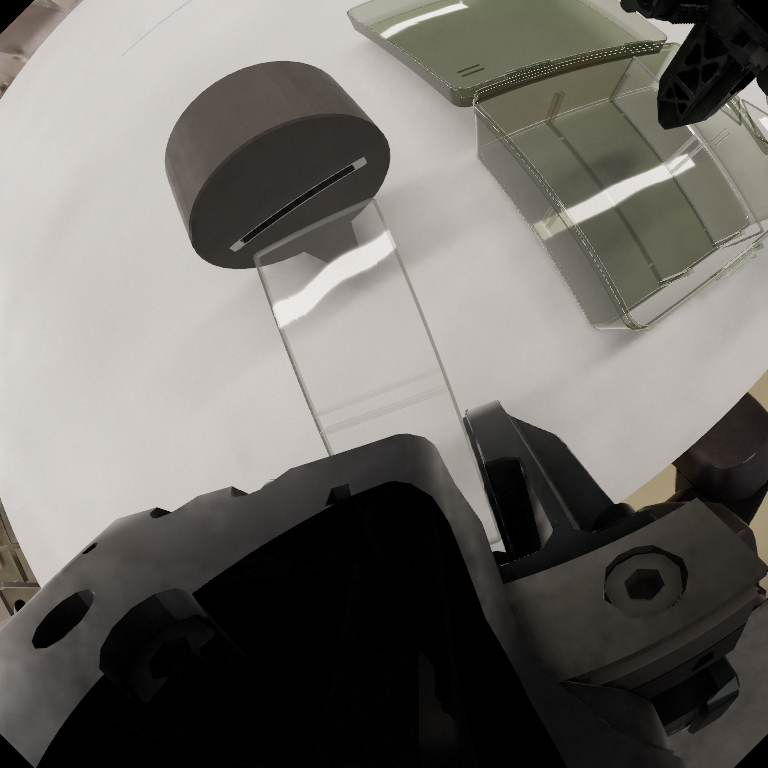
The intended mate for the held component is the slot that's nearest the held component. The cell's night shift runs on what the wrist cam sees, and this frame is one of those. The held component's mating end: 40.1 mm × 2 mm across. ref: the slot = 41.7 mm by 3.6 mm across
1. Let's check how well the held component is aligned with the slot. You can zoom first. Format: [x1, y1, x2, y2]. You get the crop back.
[150, 80, 550, 480]
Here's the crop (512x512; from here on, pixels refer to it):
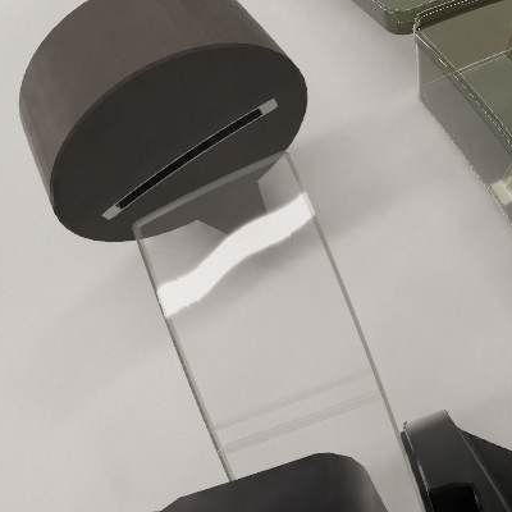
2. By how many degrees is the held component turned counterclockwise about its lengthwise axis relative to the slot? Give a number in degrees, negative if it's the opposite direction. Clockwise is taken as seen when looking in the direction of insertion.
+1
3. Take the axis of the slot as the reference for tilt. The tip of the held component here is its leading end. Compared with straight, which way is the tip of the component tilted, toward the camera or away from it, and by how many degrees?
Toward the camera, 7°
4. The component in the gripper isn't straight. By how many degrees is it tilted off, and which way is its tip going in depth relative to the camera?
7°, tip toward the camera
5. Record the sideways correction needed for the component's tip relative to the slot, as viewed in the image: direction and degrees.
Left, 9°
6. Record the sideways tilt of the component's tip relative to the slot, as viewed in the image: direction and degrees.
Right, 9°
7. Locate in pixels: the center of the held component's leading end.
[206, 186]
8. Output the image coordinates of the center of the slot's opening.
[186, 157]
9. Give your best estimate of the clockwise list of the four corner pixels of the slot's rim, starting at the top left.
[114, 205], [259, 107], [262, 114], [121, 209]
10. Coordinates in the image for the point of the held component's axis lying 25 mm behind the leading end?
[244, 285]
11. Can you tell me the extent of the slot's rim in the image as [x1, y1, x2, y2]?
[114, 107, 262, 209]
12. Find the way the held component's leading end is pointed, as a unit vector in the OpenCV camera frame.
[-0.36, -0.93, -0.08]
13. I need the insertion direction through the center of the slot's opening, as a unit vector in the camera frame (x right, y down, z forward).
[-0.50, -0.87, 0.04]
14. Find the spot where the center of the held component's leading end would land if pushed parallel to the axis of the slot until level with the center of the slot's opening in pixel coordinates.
[186, 153]
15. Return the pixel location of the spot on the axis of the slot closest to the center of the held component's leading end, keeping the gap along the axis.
[206, 190]
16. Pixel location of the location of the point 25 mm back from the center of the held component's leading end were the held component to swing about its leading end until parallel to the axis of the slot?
[259, 274]
